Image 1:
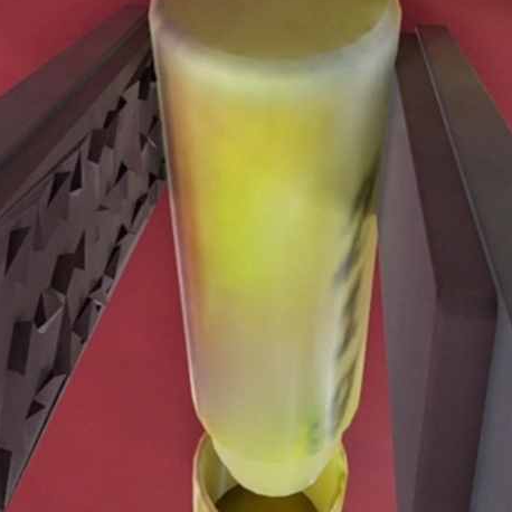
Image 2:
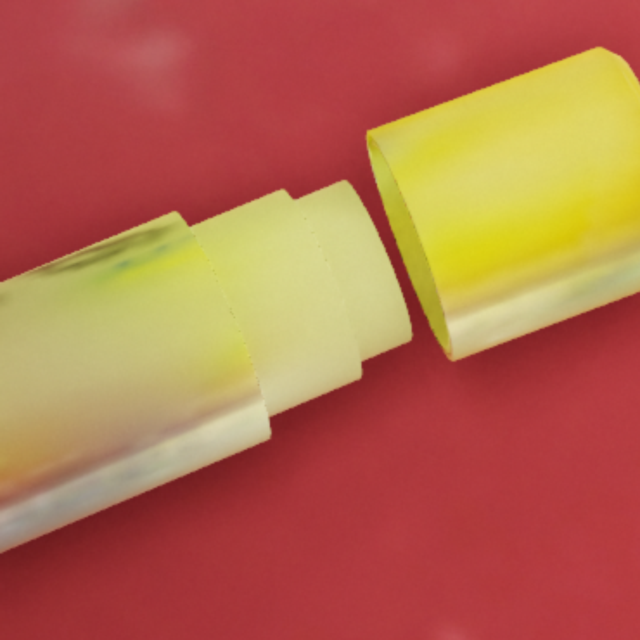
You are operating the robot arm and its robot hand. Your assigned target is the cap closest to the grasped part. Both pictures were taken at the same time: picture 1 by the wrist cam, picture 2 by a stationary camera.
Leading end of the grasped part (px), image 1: [277, 441]
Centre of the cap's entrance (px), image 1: [270, 465]
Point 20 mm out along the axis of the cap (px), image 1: [277, 392]
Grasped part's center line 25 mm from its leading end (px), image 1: [276, 346]
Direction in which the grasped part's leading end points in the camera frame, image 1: [-0.03, 0.78, 0.62]
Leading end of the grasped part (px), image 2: [376, 260]
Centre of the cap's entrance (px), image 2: [410, 246]
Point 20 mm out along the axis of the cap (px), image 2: [217, 317]
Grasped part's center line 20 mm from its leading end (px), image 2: [188, 339]
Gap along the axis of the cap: 3.3 mm
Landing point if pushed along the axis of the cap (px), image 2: [408, 248]
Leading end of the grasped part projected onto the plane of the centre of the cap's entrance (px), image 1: [275, 452]
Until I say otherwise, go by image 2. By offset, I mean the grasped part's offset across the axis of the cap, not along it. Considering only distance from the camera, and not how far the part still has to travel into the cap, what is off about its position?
It is too far from the camera
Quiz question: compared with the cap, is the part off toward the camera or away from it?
Away from it
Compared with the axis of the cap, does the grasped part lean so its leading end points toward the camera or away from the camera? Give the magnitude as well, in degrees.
2.4° away
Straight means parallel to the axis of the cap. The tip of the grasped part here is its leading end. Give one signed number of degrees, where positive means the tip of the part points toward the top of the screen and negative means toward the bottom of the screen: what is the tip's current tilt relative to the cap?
2.4
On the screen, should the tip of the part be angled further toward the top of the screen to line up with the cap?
No
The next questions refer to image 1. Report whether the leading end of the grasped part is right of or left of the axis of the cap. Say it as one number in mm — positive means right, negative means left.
0.6
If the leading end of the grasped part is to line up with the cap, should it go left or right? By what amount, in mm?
0.6 mm left
